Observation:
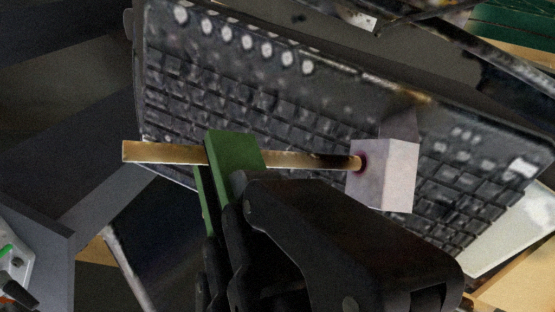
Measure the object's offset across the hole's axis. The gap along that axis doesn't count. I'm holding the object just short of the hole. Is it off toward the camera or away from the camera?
It's off toward the camera.
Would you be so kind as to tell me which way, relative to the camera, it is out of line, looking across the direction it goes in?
Toward the camera
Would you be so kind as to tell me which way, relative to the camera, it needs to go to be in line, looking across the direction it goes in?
Away from the camera
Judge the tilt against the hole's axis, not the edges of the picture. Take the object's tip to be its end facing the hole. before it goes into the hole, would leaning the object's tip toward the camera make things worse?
no
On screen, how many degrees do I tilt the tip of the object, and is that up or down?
4.6°, down
